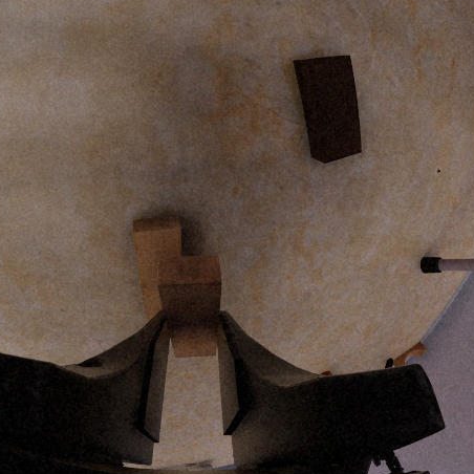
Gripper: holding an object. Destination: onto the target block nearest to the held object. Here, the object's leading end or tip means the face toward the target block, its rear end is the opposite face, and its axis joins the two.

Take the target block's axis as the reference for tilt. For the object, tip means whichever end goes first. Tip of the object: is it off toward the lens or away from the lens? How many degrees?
Toward the lens, 12°
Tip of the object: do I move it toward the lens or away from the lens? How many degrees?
Away from the lens, 12°
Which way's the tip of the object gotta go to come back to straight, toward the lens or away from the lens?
Away
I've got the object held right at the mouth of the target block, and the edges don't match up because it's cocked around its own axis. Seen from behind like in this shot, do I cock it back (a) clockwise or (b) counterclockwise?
a
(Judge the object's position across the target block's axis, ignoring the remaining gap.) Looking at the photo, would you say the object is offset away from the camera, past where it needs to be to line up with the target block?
No
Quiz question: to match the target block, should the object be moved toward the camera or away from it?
Away from it
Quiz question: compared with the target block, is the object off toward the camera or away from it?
Toward it
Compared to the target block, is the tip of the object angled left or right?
Right.
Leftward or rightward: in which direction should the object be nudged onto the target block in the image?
Leftward
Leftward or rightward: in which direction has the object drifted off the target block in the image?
Rightward
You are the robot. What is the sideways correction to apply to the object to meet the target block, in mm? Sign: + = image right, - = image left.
-14 mm
